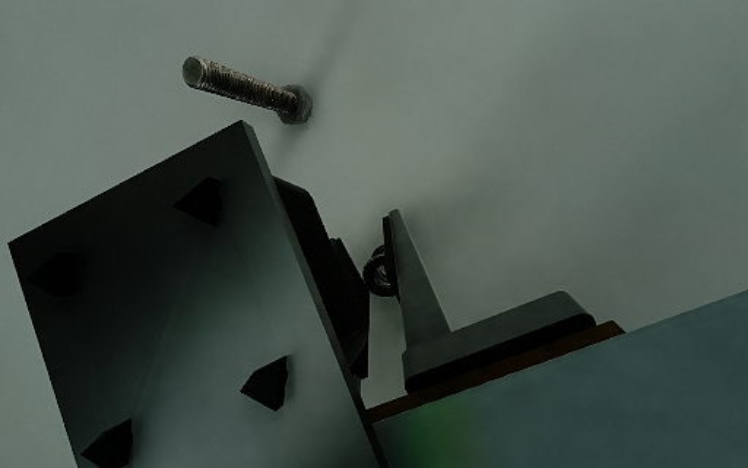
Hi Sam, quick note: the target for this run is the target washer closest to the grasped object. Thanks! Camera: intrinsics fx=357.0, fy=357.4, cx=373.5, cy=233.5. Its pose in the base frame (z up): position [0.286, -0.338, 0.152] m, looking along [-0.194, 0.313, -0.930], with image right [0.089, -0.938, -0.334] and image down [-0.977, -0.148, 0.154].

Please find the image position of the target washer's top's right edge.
(413, 267)
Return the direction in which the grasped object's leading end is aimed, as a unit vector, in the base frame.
[0.14, 0.34, -0.93]
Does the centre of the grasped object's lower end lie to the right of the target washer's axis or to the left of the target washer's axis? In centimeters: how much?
Left, 0.04 cm
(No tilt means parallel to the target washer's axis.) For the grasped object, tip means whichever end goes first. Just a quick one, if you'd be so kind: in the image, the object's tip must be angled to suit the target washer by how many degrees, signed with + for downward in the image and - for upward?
+10°
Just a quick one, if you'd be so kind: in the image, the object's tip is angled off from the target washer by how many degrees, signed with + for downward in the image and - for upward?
-10°
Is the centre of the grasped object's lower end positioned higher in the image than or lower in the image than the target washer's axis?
Lower
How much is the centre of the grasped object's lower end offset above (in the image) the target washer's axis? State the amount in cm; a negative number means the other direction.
-0.24
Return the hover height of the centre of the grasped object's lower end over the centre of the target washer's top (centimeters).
0.54 cm
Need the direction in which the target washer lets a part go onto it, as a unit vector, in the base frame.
[0.00, 0.00, -1.00]
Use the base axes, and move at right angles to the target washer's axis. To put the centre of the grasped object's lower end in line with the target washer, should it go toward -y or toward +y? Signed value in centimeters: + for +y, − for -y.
-0.02
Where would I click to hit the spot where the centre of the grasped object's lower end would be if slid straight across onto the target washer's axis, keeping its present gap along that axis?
(386, 269)
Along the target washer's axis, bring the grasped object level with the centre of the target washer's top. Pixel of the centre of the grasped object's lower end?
(389, 271)
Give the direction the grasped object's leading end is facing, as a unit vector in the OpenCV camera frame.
[0.01, -0.33, 0.94]
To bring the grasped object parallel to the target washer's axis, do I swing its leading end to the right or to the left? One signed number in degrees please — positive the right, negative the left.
19
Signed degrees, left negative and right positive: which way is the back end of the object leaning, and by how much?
+19°
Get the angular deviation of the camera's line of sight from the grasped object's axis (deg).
26°
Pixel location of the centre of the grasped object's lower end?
(385, 274)
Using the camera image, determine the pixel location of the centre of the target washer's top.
(390, 265)
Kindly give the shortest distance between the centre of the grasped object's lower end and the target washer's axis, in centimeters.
0.24 cm
